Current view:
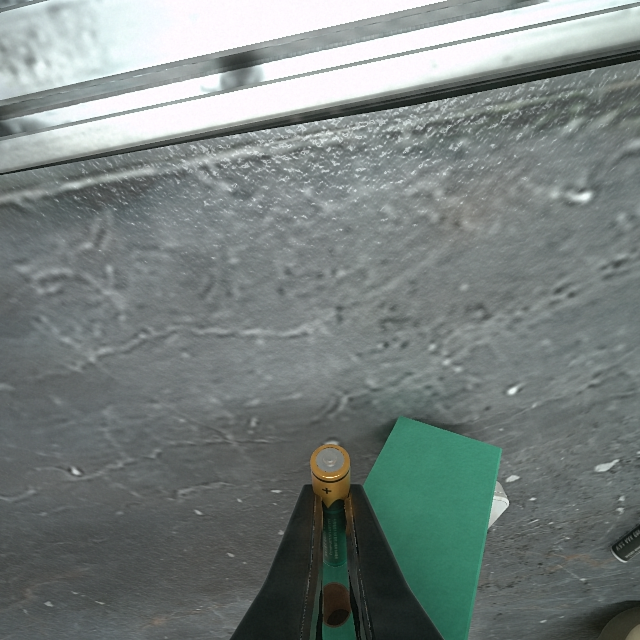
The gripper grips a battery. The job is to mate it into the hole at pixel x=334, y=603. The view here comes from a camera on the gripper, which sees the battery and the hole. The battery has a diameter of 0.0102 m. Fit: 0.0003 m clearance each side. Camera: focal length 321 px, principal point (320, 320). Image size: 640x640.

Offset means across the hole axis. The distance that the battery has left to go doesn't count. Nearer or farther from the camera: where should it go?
nearer

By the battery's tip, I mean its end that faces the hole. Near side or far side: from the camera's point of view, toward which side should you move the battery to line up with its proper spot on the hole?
Near side

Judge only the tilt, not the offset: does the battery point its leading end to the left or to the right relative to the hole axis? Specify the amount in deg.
5 degrees left
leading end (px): (335, 550)
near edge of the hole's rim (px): (339, 624)
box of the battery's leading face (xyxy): [319, 533, 351, 568]
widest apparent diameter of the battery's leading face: 35 px
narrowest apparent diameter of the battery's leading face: 32 px
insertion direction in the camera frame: [0.15, 0.87, 0.48]
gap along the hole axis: 17.5 mm
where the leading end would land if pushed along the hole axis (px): (341, 576)
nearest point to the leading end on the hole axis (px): (326, 577)
